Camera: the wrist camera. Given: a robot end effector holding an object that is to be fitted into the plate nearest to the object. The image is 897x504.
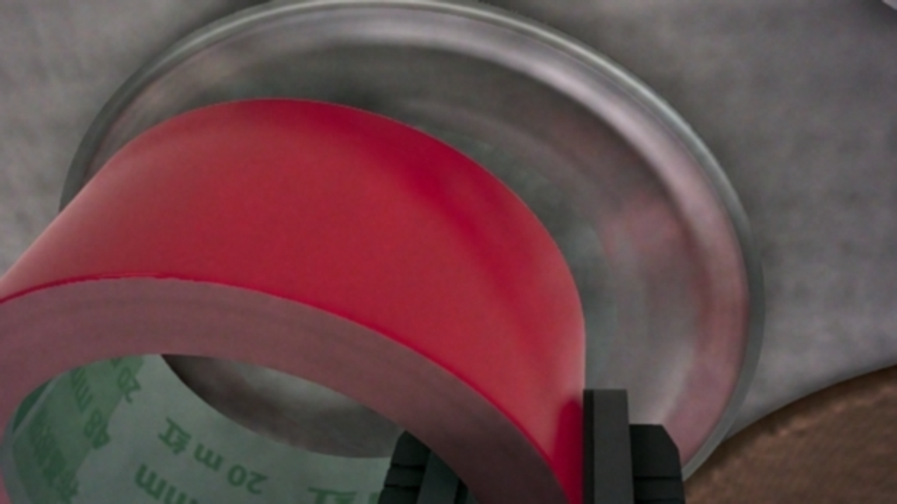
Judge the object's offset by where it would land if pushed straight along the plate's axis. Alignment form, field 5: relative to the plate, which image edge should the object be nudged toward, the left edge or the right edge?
Right edge
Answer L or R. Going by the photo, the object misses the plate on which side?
L
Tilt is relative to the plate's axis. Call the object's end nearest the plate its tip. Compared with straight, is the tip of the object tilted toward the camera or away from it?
The tip is tilted 4° toward the camera.
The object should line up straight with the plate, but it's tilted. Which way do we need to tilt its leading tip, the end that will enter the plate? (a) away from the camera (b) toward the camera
a
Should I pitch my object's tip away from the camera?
Yes.
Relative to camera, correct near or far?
Far
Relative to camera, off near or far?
Near
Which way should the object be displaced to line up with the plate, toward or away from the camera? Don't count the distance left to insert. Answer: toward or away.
away
